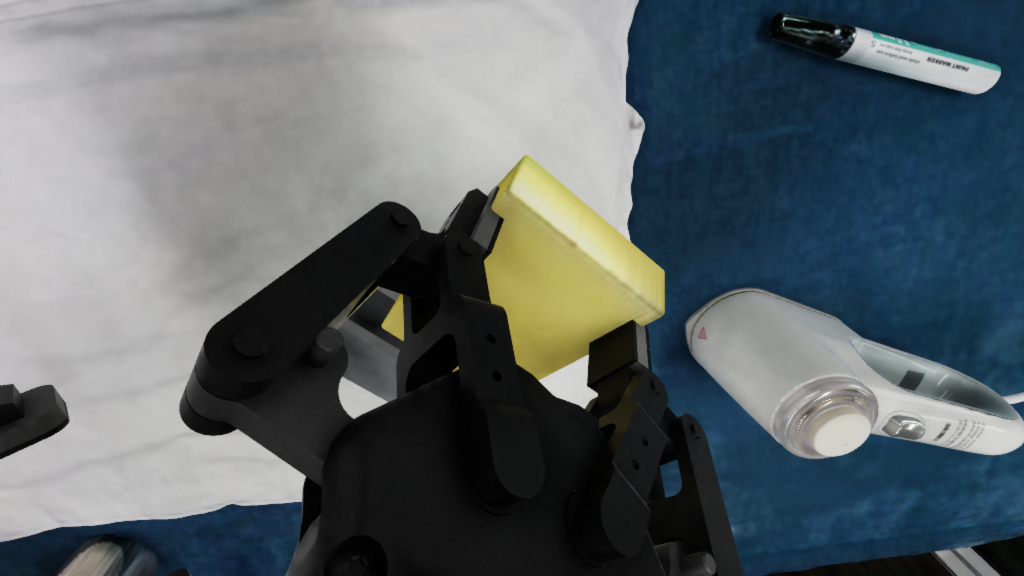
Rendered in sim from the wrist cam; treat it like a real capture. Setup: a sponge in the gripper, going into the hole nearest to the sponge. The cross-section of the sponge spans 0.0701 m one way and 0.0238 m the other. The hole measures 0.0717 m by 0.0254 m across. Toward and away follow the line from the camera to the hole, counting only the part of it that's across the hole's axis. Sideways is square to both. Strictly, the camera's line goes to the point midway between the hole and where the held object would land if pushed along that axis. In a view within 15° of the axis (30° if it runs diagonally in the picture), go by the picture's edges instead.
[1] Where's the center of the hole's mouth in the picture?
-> (406, 330)
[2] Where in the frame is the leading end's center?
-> (450, 347)
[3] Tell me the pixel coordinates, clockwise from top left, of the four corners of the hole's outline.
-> (361, 278), (463, 344), (449, 380), (338, 312)
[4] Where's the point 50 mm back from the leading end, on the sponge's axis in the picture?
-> (507, 303)
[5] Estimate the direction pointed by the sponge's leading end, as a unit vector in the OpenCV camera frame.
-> [-0.58, 0.47, 0.66]
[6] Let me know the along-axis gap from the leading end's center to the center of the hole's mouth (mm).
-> 33.9 mm
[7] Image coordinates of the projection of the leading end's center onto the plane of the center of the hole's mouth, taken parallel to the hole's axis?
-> (420, 368)
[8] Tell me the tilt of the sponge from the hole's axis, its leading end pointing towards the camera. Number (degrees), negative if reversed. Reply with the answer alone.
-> 1
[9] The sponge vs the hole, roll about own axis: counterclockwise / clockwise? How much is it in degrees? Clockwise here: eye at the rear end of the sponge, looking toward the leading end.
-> Clockwise, 1 degree
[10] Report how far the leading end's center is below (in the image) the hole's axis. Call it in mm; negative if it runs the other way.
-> 21.9
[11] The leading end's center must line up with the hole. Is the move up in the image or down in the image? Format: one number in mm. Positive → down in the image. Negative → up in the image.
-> -21.9
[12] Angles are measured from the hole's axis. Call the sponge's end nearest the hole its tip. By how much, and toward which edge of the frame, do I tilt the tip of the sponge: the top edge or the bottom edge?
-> 2° toward the top edge
